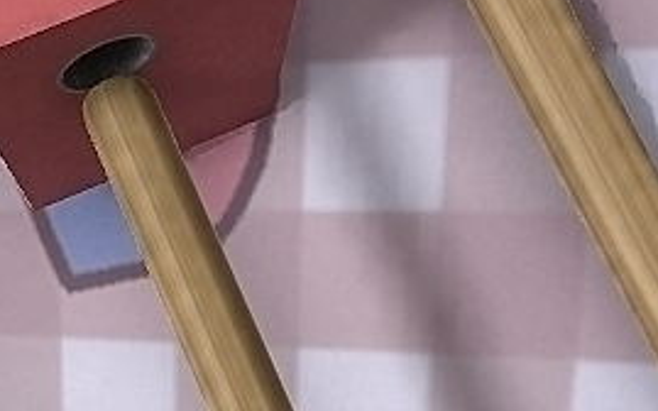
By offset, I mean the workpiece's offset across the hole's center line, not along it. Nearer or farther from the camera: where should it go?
nearer
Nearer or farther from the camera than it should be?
farther
